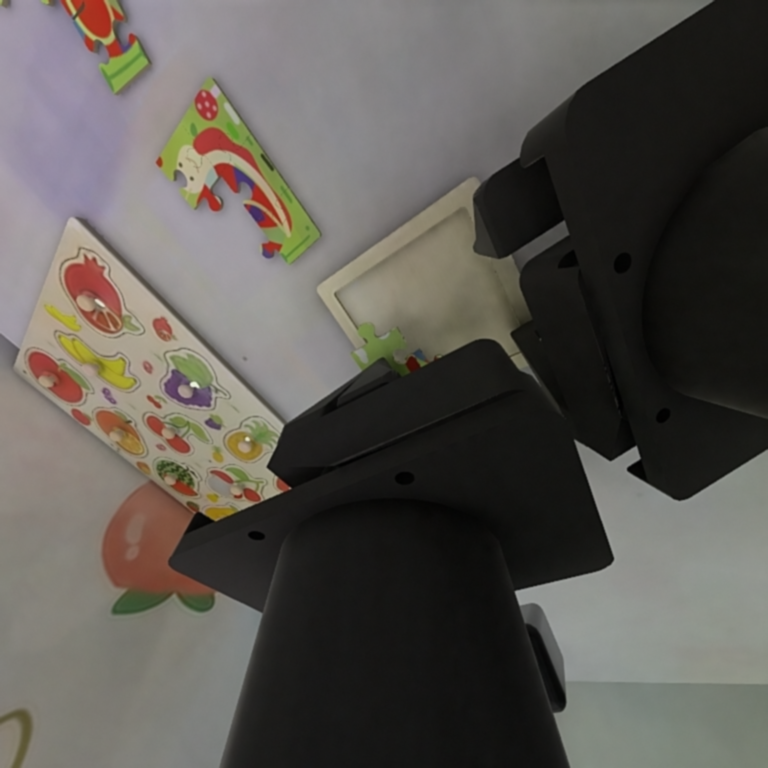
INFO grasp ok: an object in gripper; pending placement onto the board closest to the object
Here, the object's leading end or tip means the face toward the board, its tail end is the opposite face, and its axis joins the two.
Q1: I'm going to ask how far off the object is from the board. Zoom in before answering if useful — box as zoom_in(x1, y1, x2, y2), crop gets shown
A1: zoom_in(270, 100, 720, 550)
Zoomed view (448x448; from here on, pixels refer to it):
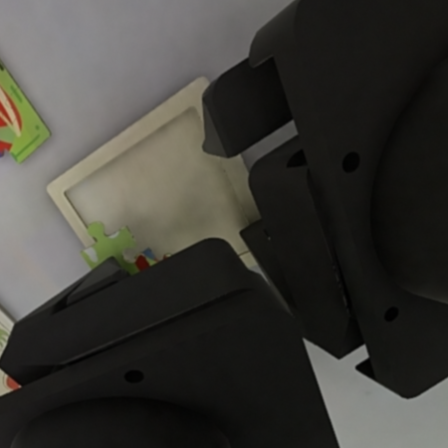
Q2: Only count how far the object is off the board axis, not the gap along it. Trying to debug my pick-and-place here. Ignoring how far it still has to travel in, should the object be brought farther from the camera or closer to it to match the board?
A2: Closer
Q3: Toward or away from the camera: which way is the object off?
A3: Away from the camera
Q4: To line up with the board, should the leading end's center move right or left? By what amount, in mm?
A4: Right, 14.0 mm
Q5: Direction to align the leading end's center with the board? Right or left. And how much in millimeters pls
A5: Right, 14.0 mm
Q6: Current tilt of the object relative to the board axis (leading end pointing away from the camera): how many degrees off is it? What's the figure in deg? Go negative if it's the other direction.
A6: 3
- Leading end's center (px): [117, 260]
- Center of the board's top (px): [159, 217]
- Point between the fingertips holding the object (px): [116, 266]
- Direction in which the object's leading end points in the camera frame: [0.09, -0.49, 0.87]
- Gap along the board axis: 36.0 mm
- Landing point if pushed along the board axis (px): [128, 236]
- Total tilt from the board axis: 7°
